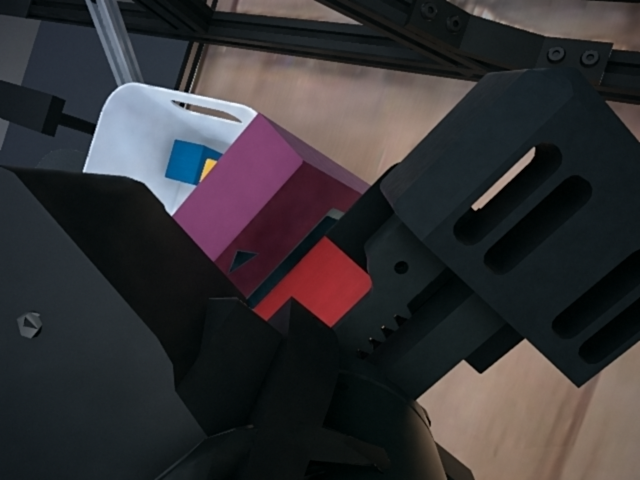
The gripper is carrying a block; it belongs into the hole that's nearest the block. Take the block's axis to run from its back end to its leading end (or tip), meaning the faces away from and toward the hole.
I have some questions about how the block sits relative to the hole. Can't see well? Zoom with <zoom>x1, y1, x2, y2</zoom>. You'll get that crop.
<zoom>160, 80, 410, 330</zoom>
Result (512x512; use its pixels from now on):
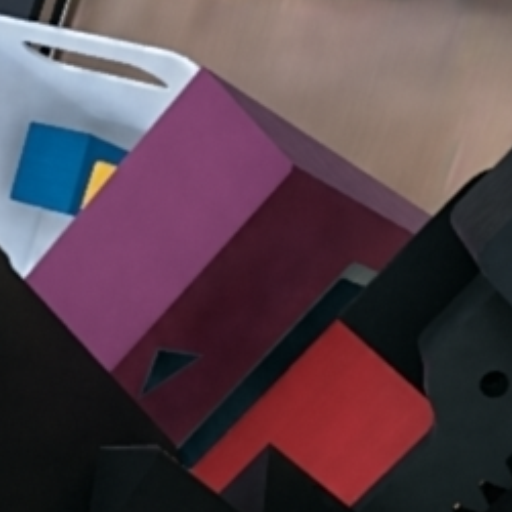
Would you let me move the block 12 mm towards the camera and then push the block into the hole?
No. That move goes the wrong way. Shift the block 12 mm away from the camera. Then push it straight in.
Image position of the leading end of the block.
[278, 396]
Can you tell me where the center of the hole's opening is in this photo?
[263, 379]
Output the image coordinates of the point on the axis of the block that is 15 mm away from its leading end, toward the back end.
[322, 450]
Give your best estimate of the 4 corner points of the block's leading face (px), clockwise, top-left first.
[364, 288], [391, 299], [203, 490], [165, 493]
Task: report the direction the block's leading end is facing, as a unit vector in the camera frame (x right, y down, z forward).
[-0.61, -0.70, 0.37]
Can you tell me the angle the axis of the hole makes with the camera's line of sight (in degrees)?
68
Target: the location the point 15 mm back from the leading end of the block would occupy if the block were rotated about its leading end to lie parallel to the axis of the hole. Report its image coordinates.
[321, 450]
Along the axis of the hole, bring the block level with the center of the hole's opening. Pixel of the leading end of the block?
[252, 362]
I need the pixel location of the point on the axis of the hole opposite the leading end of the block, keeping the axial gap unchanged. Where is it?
[288, 412]
